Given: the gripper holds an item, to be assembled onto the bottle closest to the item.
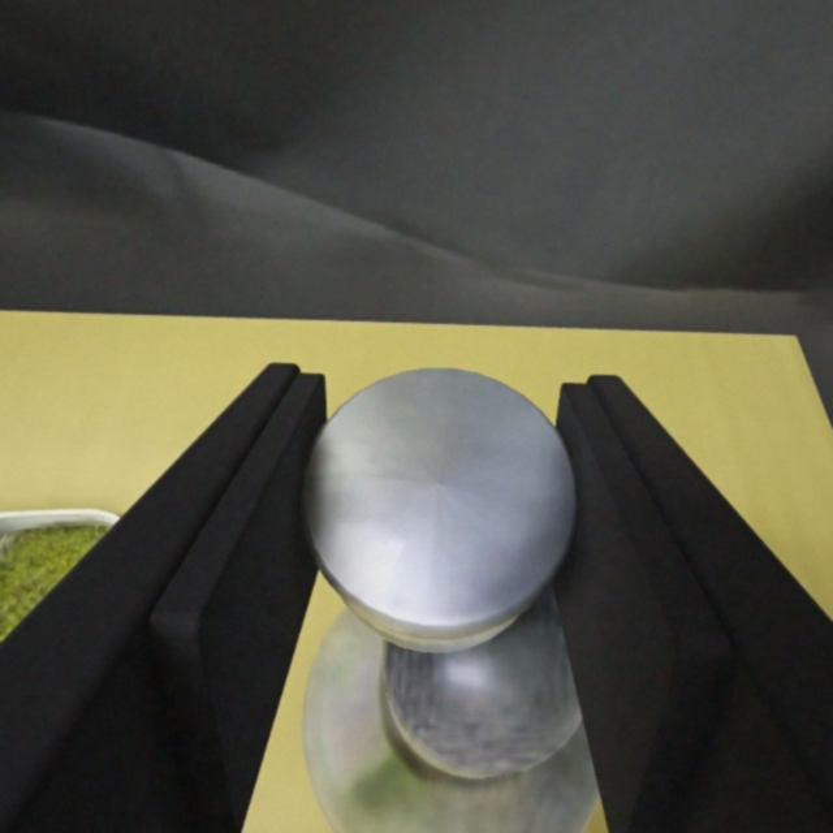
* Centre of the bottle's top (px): (486, 652)
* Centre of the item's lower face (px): (435, 538)
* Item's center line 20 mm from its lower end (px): (438, 491)
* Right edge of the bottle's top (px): (592, 686)
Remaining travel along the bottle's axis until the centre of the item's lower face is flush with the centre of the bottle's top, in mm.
Unclear when looking along the axis: probably 1 to 12 mm. A look from the side would help.
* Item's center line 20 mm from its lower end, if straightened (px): (443, 471)
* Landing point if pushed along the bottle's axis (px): (434, 548)
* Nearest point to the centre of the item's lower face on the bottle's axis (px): (490, 645)
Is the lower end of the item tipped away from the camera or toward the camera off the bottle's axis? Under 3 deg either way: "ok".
Away
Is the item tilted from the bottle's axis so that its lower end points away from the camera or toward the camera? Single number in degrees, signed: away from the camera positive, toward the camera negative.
+7
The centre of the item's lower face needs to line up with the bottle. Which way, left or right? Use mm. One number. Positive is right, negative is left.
+10.4
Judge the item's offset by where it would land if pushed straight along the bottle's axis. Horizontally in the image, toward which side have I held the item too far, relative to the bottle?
The left.
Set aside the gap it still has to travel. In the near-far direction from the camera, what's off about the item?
It's too far from the camera.
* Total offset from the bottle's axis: 15.2 mm
